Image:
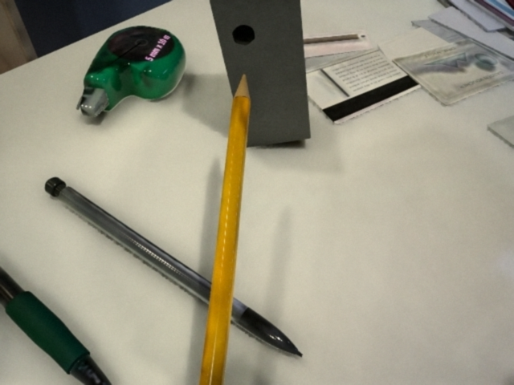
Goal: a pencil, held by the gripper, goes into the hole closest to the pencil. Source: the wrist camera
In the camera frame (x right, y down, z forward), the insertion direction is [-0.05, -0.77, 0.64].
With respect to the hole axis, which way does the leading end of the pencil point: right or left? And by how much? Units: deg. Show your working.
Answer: Leading end at (244, 74)
50 mm back along its center line: (233, 180)
If it were straight, that would be at (249, 161)
The difference has a component of 17.3 px left
At about 2.82 px/mm, that's 17.3 / 2.82 = 6.1 mm
Its back end leans asin(6.1 / 50) = 7° that way, so its leading end points right
Answer: right, 7°
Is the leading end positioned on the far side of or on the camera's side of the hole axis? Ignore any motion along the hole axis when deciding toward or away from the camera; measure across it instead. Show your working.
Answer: Leading end at (244, 74), hole at (243, 35)
Gap along the axis ≈ 27.1 mm
Pushed straight in, it lands at (242, 39)
Its miss has a component of 3.6 px away from the camera
Scale that way ≈ 2.0 px/mm
Offset = 3.6 / 2.0 = 1.8 mm
Answer: far side
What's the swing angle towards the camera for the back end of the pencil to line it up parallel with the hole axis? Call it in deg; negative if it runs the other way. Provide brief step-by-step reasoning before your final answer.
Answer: Leading end at (244, 74)
50 mm back along its center line: (233, 180)
If it were straight, that would be at (249, 161)
The difference has a component of 21.4 px away from the camera
At about 1.91 px/mm, that's 21.4 / 1.91 = 11.2 mm
Its back end leans asin(11.2 / 50) = 13° that way, so its leading end points towards the camera
Answer: 13
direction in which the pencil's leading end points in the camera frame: [0.07, -0.89, 0.45]
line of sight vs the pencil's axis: 49°
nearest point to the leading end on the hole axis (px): (245, 70)
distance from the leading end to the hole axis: 1.9 mm
